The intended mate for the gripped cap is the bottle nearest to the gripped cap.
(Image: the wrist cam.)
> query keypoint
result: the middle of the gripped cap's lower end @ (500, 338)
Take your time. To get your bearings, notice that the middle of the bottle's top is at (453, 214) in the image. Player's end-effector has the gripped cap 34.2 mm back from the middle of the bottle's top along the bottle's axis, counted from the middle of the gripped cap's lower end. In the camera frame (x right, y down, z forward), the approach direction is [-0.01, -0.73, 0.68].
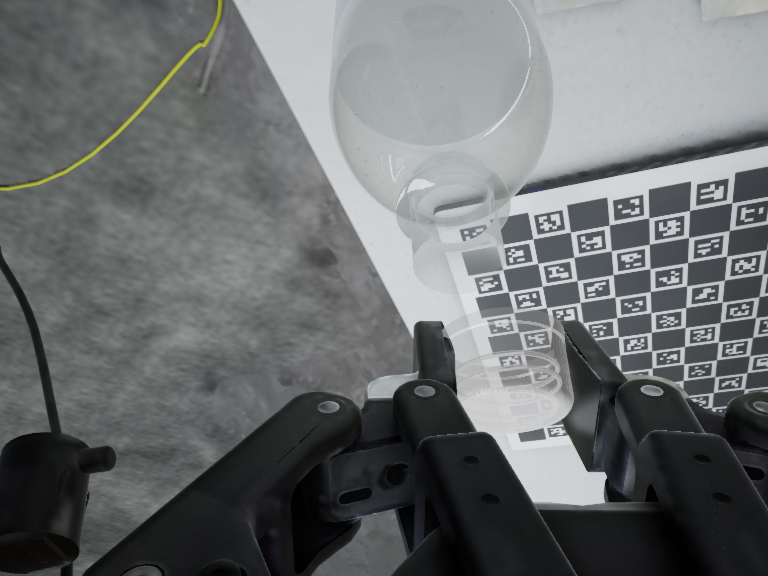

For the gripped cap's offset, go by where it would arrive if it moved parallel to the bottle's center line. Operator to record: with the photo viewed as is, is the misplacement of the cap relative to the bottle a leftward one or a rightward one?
Rightward

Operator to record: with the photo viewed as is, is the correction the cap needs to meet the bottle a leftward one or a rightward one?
Leftward

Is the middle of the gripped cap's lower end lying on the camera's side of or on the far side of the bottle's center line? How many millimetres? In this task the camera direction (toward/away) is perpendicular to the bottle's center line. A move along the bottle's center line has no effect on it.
far side, 12.8 mm

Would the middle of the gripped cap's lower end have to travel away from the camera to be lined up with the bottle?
no

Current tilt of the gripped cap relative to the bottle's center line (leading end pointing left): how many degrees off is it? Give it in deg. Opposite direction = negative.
-2

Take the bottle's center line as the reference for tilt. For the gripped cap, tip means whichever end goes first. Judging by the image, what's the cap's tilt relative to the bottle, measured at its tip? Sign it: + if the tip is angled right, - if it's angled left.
2°

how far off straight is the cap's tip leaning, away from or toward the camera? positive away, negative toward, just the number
-10°
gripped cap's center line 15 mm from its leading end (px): (506, 395)
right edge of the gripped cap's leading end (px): (564, 333)
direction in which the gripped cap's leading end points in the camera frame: [0.00, -0.85, 0.53]
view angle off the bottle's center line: 41°
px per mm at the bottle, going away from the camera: 2.8
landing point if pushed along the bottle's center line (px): (484, 243)
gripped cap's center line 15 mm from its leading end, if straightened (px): (508, 389)
